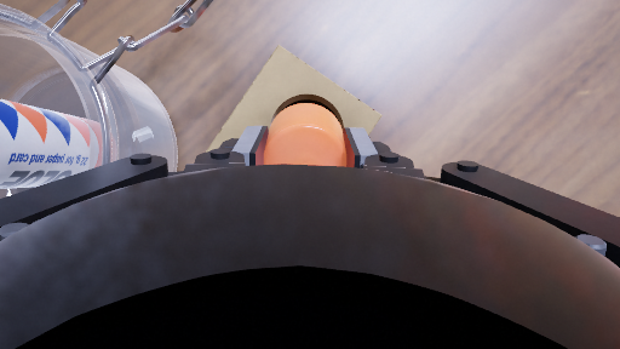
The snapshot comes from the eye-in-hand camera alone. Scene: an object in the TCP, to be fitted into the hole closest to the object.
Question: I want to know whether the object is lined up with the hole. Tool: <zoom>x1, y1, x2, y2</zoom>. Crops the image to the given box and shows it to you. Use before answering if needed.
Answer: <zoom>230, 40, 410, 220</zoom>
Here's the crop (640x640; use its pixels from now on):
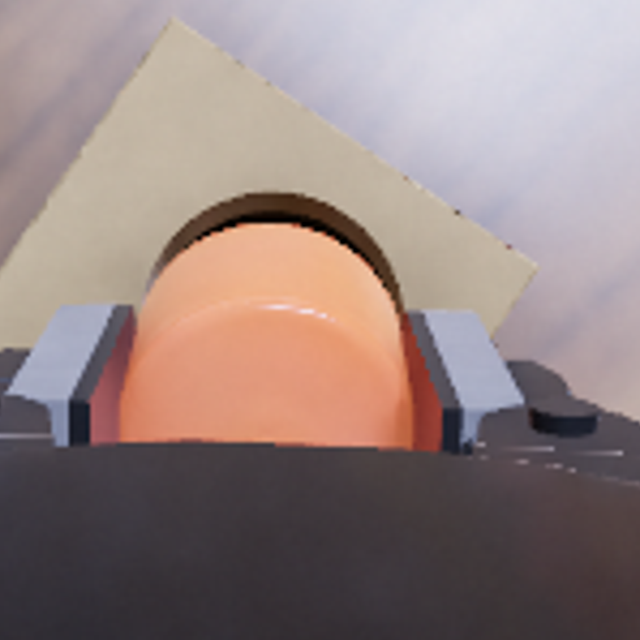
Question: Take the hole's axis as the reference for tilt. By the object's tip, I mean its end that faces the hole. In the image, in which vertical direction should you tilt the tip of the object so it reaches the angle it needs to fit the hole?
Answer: Down
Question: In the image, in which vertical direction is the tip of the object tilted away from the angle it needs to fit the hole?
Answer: Up
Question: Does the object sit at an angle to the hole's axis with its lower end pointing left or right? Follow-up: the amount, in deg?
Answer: 0 degrees
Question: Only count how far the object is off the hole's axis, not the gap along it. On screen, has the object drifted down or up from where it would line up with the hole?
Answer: Down
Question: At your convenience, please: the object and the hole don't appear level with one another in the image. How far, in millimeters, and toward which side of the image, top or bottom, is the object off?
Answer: Toward the bottom, 3.8 mm
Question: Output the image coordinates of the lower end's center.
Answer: [268, 353]
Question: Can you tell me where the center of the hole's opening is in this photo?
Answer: [272, 323]
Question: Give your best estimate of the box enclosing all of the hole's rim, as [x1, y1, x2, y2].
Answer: [140, 191, 404, 455]
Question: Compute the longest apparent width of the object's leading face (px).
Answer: 267
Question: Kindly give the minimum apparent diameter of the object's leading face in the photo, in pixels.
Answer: 252
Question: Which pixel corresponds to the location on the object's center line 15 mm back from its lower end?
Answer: [267, 405]
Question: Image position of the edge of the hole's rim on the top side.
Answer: [272, 191]
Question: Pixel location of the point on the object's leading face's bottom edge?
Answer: [268, 477]
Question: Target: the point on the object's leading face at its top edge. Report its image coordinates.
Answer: [267, 222]
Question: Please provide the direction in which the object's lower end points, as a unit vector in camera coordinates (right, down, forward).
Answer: [0.00, -0.39, 0.92]
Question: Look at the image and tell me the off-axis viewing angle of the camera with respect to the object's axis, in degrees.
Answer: 19
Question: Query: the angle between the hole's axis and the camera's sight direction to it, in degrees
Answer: 5
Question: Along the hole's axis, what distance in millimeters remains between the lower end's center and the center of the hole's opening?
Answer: Unclear when looking along the axis: probably 0 to 17 mm. A side view would settle it.
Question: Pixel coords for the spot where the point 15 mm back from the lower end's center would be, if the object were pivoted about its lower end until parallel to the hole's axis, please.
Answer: [267, 343]
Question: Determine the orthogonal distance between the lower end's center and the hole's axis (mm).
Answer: 3.8
